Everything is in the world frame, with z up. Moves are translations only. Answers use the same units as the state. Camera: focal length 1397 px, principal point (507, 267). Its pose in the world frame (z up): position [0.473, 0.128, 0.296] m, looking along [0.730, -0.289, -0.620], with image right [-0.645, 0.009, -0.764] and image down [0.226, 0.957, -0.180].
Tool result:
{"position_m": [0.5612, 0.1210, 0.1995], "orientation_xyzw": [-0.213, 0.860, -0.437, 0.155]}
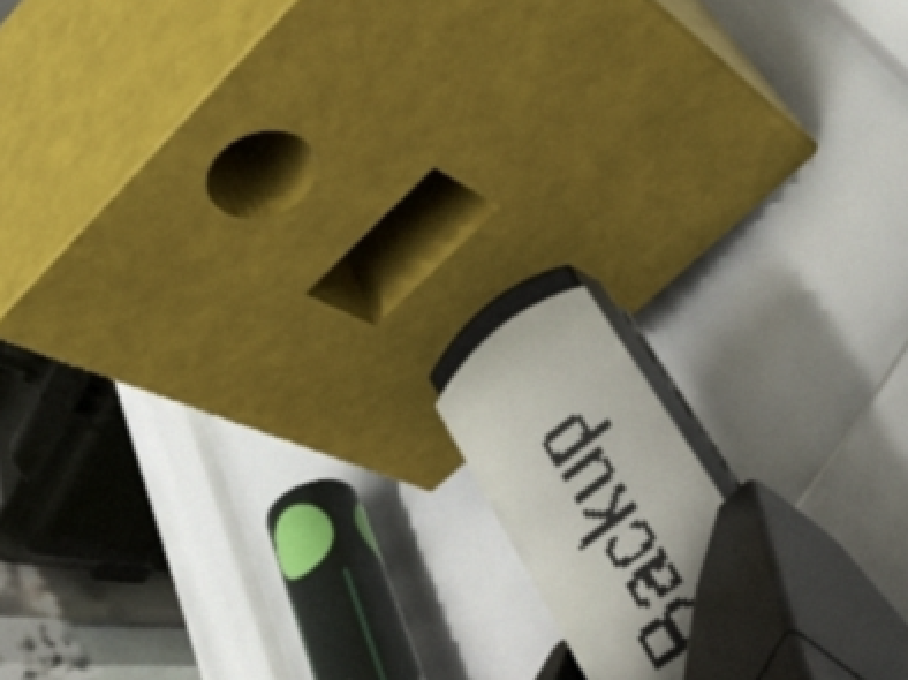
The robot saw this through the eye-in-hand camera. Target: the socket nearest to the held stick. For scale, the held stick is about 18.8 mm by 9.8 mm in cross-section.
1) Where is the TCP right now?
[0.5612, 0.1210, 0.1995]
